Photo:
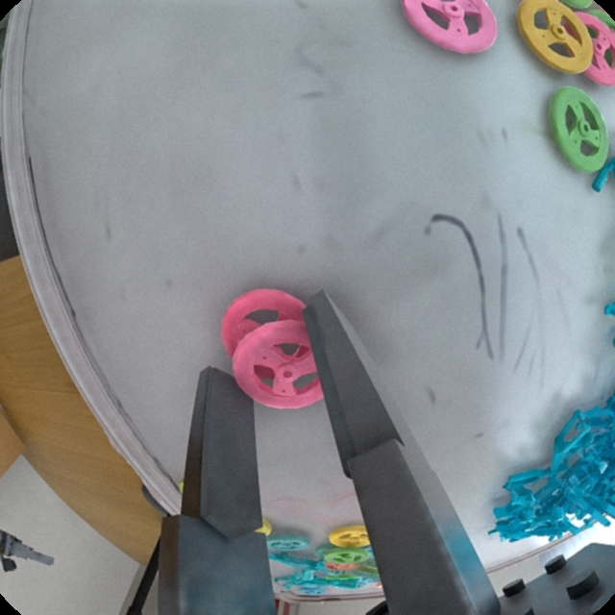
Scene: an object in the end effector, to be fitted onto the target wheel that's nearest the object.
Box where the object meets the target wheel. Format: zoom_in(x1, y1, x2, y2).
zoom_in(150, 230, 390, 470)
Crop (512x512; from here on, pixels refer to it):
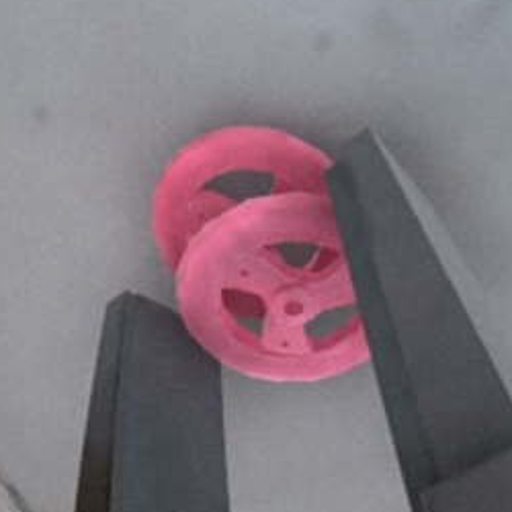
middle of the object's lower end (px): (292, 284)
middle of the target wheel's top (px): (250, 237)
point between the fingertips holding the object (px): (262, 263)
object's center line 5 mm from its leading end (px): (293, 308)
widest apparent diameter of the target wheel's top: 211 px
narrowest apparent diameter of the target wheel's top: 182 px
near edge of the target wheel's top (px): (281, 142)
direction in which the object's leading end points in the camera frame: [-0.08, -0.47, 0.88]
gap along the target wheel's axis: 5 mm
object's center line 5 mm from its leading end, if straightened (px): (287, 305)

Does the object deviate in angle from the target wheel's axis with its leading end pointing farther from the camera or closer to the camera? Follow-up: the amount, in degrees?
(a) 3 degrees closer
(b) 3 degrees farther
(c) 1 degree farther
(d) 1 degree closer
a

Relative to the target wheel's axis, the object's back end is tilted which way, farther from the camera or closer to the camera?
farther

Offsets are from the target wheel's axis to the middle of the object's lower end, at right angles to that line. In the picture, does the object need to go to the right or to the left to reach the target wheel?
It needs to go to the left.

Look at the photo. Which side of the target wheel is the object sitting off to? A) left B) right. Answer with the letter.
B

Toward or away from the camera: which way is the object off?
Away from the camera
